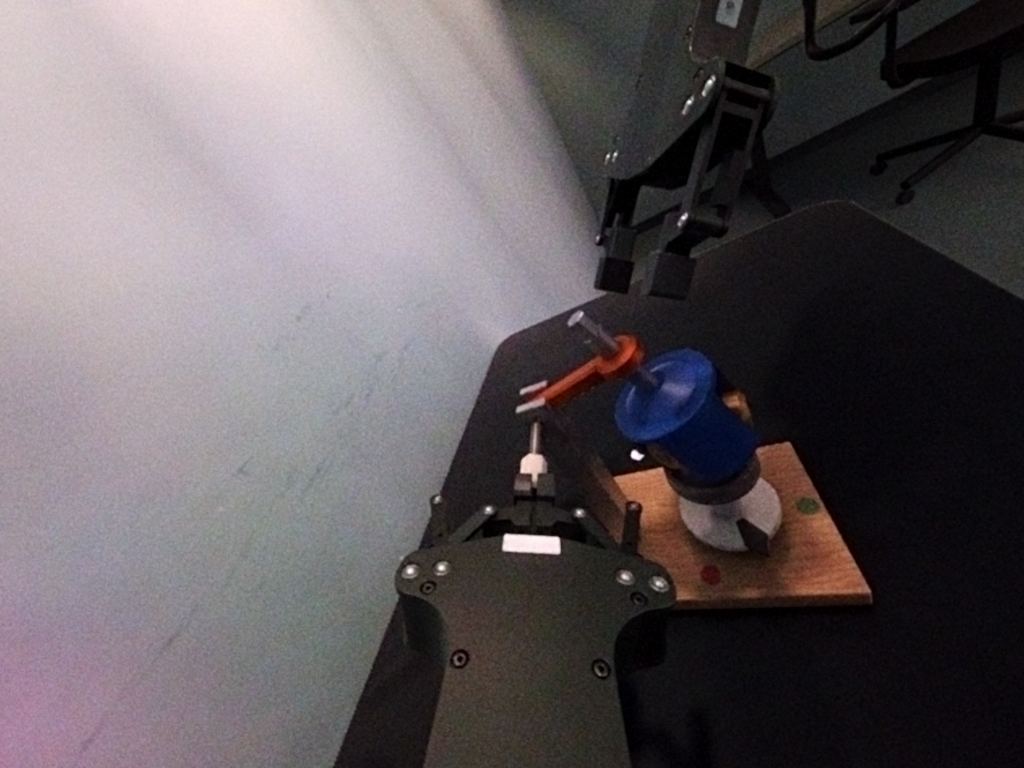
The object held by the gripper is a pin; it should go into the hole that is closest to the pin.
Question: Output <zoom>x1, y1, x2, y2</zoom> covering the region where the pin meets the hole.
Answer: <zoom>470, 390, 570, 490</zoom>
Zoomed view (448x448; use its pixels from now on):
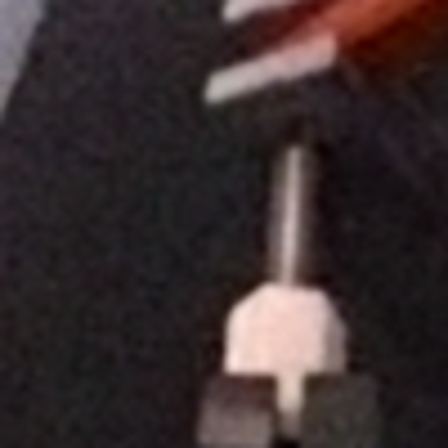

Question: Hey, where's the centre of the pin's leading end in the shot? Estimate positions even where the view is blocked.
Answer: [297, 157]

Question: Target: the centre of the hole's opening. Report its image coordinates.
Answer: [302, 132]

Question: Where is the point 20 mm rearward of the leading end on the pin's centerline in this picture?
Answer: [291, 268]

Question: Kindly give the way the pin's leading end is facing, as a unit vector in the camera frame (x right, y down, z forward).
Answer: [0.10, -0.62, 0.78]

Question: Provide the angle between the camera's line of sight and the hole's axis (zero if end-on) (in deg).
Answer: 46.6

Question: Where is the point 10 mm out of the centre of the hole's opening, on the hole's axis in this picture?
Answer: [293, 186]

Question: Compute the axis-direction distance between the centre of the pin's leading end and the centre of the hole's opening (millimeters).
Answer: 1.3

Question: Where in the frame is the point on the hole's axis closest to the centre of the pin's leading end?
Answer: [301, 138]

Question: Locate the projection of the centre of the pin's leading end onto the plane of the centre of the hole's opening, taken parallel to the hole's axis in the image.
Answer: [298, 150]

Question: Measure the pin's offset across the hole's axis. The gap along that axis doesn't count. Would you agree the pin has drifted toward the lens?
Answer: No

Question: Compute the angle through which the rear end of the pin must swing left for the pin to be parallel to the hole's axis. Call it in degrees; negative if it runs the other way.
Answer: 4.1

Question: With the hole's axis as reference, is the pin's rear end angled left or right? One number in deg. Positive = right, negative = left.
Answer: 4.1

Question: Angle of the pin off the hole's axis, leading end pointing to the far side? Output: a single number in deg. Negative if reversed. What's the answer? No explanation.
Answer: 2.5
